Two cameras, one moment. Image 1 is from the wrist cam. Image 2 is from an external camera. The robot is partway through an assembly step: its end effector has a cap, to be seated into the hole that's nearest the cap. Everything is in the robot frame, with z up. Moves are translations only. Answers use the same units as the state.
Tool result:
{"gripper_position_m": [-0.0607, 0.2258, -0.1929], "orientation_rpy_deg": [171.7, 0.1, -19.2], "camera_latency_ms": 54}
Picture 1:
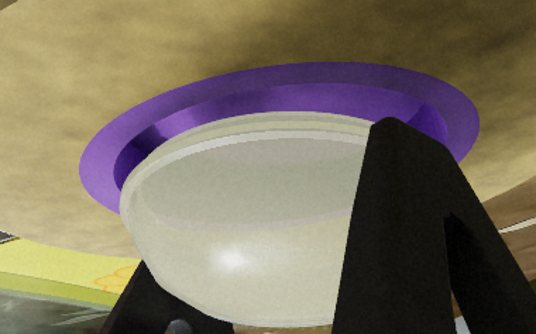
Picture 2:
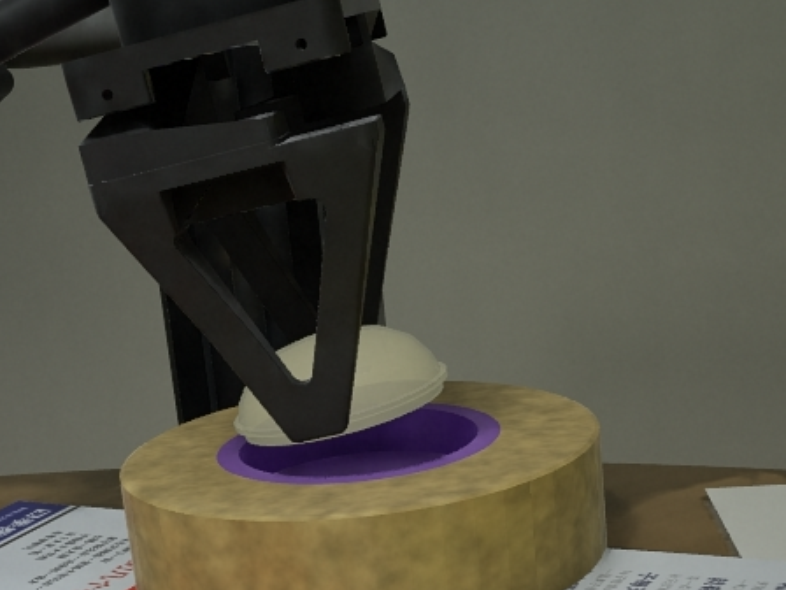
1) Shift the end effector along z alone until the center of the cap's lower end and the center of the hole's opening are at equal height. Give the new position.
[-0.0607, 0.2258, -0.2003]
